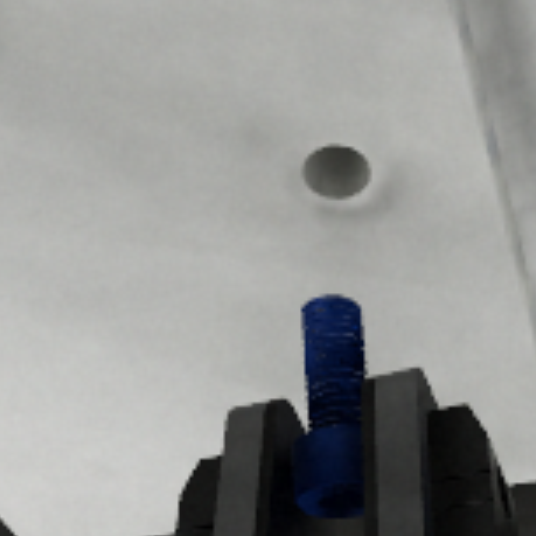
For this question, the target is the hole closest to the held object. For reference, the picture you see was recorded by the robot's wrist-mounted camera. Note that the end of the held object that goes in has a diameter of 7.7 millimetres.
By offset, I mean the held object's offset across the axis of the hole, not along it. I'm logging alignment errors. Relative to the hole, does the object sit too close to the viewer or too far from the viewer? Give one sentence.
It sits too far from the viewer.

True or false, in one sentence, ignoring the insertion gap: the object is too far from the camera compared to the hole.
True, it is too far from the camera.

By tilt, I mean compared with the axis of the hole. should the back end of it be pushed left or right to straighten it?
left

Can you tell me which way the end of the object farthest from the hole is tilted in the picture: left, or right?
Right

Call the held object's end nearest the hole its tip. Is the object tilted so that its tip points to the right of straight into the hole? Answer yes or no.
no

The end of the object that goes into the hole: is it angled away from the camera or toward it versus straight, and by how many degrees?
Toward the camera, 16°

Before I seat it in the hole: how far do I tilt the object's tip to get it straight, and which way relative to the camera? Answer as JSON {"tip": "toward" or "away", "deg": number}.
{"tip": "away", "deg": 16}

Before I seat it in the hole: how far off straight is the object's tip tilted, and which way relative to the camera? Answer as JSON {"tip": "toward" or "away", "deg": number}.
{"tip": "toward", "deg": 16}
